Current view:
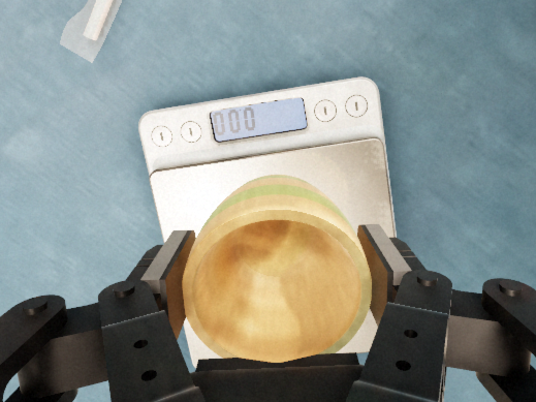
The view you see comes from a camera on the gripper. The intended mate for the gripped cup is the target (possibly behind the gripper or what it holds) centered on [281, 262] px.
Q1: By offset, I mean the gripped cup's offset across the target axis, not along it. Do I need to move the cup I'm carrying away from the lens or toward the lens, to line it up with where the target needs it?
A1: I need to move it away from the lens.

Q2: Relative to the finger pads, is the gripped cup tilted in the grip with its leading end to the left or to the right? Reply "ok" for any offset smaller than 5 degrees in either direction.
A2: ok

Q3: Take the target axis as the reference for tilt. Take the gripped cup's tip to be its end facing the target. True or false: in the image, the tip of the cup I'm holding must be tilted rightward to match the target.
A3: True

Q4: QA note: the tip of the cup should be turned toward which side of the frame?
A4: Right

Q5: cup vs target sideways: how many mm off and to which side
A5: 4.6 mm, left

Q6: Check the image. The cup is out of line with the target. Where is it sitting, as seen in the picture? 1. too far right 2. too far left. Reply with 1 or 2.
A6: 2

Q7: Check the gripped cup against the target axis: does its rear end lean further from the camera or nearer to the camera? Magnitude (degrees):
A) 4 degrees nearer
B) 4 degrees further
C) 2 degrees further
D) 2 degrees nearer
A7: B

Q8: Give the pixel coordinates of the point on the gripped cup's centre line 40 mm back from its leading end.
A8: [278, 285]

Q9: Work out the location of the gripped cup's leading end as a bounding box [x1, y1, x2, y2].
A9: [218, 173, 335, 278]

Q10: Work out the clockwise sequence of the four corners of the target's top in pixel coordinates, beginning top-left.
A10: [145, 171], [384, 135], [410, 349], [193, 372]

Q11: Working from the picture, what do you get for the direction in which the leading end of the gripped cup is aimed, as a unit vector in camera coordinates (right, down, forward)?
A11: [-0.04, -0.30, 0.95]

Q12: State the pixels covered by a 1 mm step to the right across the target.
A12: 2.3

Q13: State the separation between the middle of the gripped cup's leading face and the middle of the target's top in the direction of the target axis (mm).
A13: 6.2 mm

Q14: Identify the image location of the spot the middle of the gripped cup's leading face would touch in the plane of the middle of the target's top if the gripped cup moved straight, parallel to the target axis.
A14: [278, 222]
